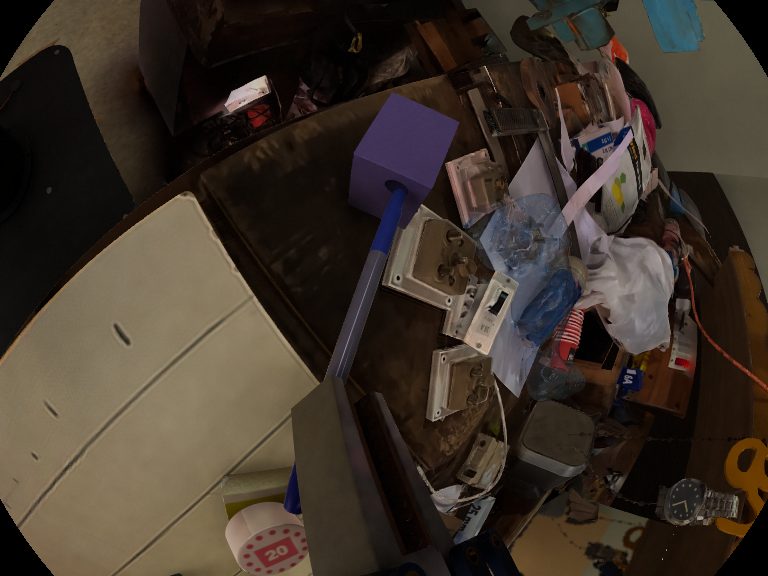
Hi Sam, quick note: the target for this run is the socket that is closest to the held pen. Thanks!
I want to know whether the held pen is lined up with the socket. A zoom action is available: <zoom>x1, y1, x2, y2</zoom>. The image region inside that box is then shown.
<zoom>340, 160, 450, 270</zoom>
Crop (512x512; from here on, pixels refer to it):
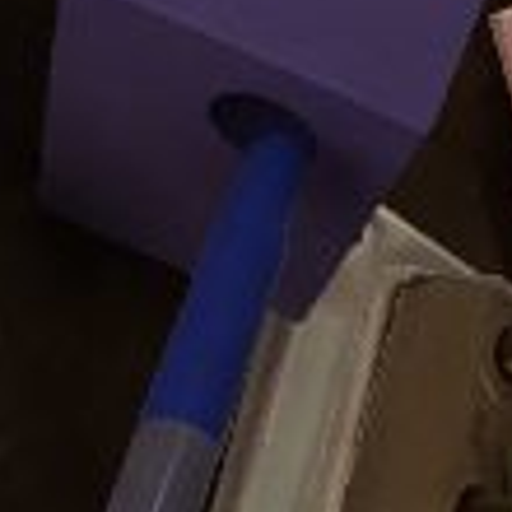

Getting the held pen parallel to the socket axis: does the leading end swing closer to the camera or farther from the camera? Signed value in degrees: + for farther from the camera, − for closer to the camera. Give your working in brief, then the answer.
If it were straight, the held pen would be seen about 60° from end-on
It's seen about 48° from end-on
Its back end leans 60 - 48 = 12° closer to the camera, so its leading end points farther from the camera
Answer: -12

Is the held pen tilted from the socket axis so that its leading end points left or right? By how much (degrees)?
4° left

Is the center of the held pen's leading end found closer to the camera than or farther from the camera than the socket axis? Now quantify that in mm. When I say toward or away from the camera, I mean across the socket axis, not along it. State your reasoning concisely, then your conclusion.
Leading end at (282, 149), socket at (263, 129)
Gap along the axis ≈ 3.2 mm
Pushed straight in, it lands at (293, 125)
Its miss has a component of 16.7 px closer to the camera
Scale that way ≈ 4.83 px/mm
Offset = 16.7 / 4.83 = 3.5 mm
Answer: 3.5 mm closer

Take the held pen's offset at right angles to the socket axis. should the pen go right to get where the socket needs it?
no
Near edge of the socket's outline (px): (276, 101)
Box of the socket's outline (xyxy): [208, 92, 318, 165]
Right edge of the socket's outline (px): (317, 155)
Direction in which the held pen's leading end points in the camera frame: [0.28, -0.87, 0.40]
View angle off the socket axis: 59°
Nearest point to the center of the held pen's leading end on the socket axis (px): (251, 153)
